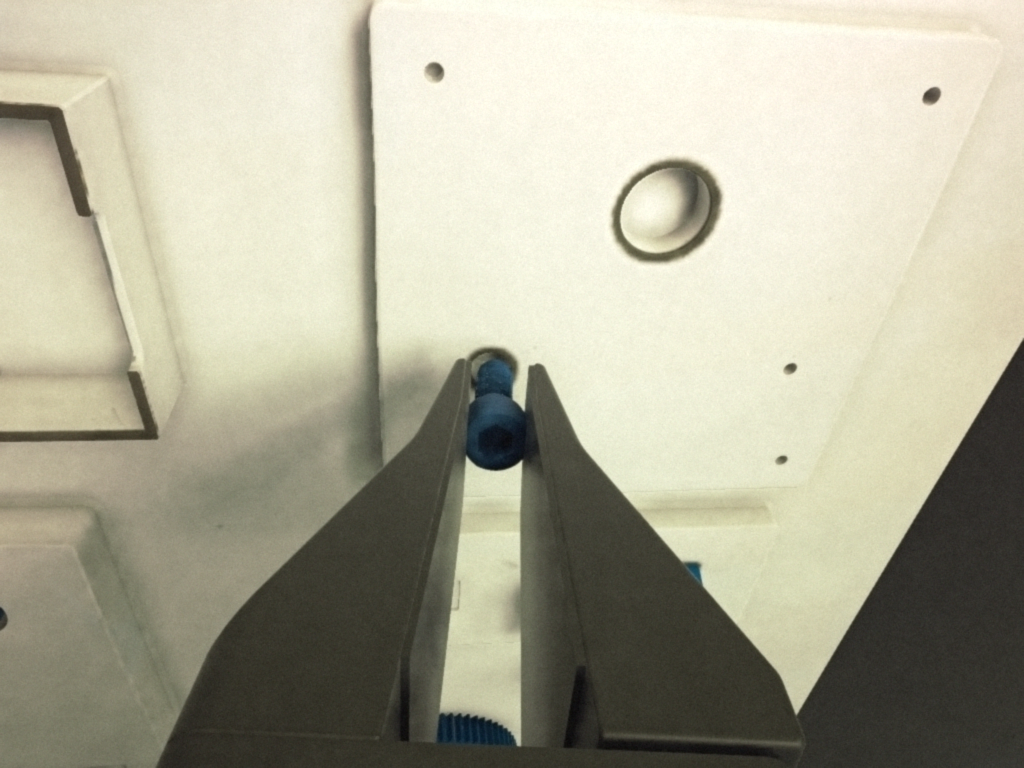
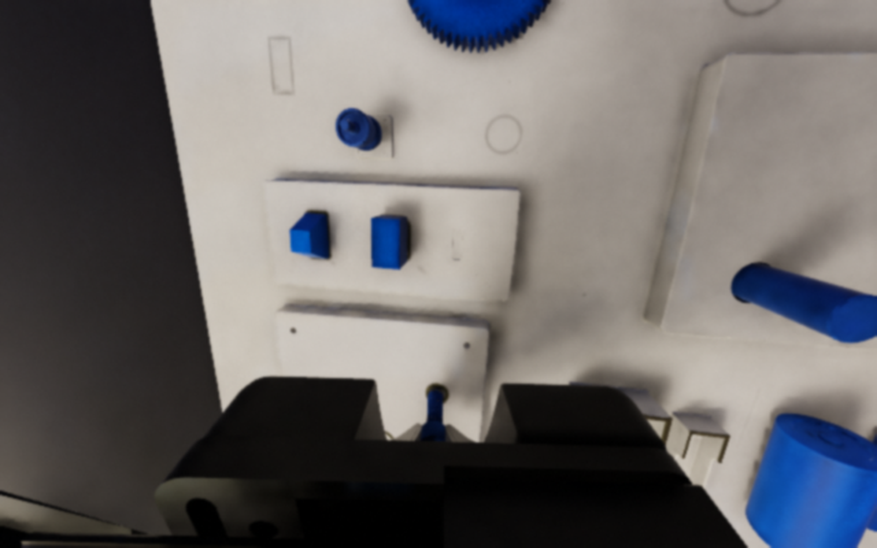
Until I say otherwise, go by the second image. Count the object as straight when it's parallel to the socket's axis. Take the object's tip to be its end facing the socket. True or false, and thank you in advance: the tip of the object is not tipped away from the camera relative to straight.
True
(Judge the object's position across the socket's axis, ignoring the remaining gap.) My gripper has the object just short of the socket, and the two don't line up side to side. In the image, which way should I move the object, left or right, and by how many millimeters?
Right, 0.8 mm
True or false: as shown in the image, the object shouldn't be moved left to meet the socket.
True
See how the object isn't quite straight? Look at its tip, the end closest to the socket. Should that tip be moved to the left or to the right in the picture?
Right
